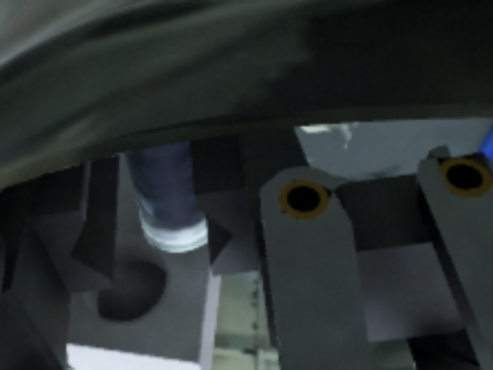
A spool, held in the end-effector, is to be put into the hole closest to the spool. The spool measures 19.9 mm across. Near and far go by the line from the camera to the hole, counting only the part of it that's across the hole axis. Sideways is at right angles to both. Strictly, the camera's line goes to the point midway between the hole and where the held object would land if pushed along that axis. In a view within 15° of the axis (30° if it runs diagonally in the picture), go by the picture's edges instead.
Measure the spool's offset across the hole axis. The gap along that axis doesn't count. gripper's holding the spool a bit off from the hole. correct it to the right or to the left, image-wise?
to the left

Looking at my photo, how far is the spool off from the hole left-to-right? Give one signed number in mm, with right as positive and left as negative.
+19.0 mm

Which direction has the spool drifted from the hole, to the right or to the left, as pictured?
It has drifted to the right.

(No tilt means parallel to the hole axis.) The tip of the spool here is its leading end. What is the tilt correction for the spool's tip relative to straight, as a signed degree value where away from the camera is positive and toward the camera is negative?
+18°

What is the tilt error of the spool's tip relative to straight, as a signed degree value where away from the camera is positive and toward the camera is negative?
-18°

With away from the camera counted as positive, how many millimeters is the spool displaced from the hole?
1.1 mm

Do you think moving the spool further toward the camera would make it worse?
No

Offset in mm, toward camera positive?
-1.1 mm
